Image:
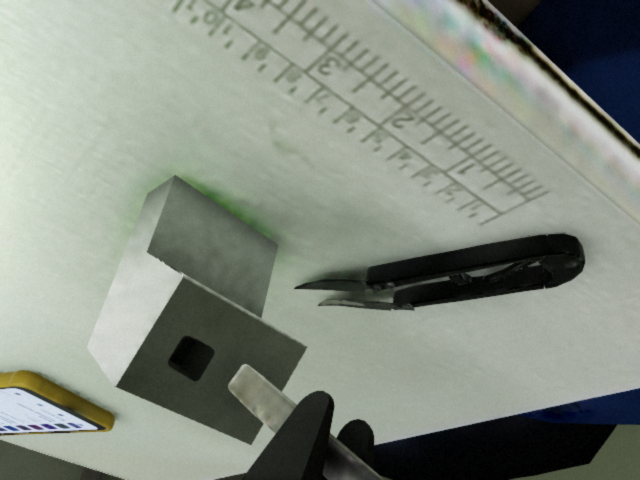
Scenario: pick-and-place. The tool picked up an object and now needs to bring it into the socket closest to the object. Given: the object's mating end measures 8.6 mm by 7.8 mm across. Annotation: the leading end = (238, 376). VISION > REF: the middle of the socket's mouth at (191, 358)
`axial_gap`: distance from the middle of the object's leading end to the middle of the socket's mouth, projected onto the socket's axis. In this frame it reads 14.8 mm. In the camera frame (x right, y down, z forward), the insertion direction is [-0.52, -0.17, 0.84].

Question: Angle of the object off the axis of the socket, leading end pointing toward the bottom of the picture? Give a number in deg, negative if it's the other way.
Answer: +0.3

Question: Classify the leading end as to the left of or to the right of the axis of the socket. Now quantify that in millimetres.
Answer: Right, 7 mm

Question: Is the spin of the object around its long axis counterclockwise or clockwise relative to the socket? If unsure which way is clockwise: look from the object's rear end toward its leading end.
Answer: Clockwise

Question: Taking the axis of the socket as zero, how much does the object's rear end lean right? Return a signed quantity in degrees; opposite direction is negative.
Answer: -0.9
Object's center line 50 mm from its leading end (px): (350, 474)
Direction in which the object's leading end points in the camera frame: [-0.51, -0.17, 0.85]
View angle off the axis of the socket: 28.8°
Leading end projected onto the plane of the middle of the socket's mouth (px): (215, 357)
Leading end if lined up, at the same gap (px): (213, 378)
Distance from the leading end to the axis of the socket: 7 mm
